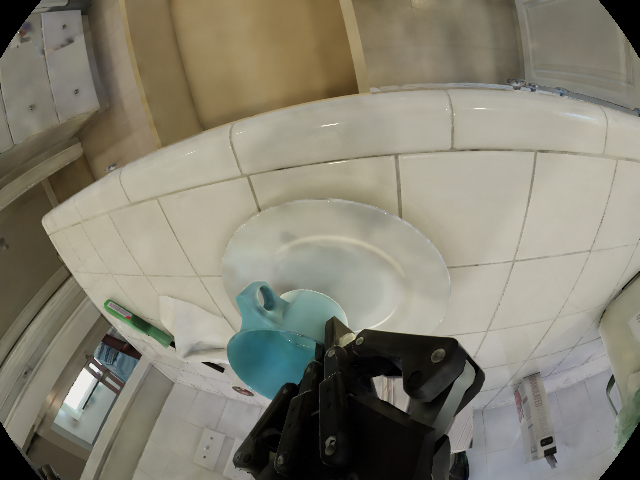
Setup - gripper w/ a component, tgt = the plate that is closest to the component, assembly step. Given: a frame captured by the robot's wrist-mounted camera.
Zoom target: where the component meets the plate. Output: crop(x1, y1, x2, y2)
crop(150, 100, 530, 480)
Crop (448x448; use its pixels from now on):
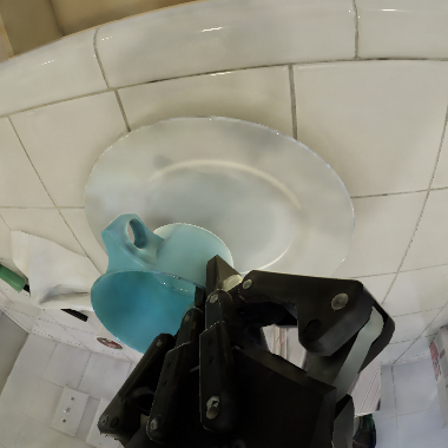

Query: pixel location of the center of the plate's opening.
(212, 243)

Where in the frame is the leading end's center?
(188, 258)

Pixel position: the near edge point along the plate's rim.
(240, 128)

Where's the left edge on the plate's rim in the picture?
(89, 213)

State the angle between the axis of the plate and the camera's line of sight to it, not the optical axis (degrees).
51

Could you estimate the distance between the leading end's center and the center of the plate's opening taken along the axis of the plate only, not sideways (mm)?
11.4

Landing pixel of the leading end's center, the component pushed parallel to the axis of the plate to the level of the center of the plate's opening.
(191, 246)

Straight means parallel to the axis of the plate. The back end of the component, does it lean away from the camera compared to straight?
No

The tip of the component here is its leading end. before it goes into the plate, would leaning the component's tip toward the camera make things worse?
no

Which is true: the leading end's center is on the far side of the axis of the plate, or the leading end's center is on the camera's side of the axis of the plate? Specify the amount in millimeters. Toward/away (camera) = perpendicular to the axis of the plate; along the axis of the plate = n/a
9.0 mm to the far side

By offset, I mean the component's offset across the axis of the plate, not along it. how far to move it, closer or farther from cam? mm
closer, 9.0 mm

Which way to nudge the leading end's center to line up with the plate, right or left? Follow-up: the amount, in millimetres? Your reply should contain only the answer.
15.2 mm right

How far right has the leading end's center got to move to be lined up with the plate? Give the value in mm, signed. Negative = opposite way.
15.2
